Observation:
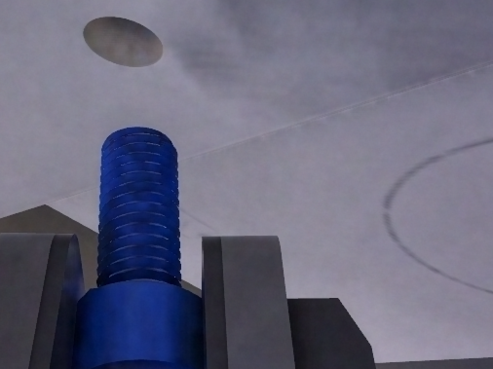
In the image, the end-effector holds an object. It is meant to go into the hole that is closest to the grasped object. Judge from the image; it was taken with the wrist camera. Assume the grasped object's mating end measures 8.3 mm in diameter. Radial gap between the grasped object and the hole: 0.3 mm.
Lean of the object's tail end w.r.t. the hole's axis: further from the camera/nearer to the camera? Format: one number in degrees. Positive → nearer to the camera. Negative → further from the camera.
14

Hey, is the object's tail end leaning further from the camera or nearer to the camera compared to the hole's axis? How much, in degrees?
Nearer, 14°

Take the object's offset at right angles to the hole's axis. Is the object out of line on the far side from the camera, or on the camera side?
On the far side from the camera, 3.5 mm.

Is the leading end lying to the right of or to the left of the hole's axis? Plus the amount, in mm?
Right, 5.1 mm

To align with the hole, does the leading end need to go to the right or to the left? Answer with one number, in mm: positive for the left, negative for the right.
5.1

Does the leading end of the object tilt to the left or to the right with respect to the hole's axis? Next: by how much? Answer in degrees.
Left, 12°

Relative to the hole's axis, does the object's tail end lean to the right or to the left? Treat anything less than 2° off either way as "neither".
Right
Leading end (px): (139, 150)
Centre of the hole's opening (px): (122, 43)
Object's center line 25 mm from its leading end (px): (140, 359)
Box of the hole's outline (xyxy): [84, 18, 161, 67]
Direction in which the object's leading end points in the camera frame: [-0.01, -0.78, 0.63]
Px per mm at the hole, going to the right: 9.0
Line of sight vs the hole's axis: 57°
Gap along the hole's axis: 10.5 mm
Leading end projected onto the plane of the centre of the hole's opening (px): (161, 72)
